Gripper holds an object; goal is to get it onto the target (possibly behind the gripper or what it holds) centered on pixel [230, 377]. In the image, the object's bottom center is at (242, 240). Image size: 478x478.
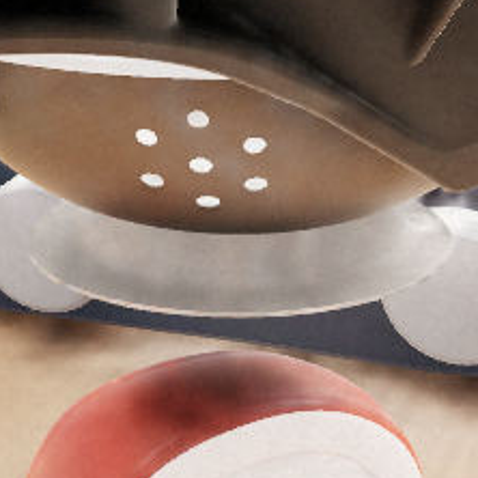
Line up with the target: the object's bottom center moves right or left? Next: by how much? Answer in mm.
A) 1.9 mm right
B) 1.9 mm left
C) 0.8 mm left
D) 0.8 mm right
B

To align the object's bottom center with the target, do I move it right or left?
left

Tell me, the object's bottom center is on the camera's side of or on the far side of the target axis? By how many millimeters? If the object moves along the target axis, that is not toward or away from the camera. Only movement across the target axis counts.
3.8 mm to the far side

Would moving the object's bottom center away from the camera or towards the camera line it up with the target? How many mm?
3.8 mm towards
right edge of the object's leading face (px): (451, 238)
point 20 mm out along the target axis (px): (229, 248)
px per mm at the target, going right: 6.9
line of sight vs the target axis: 65°
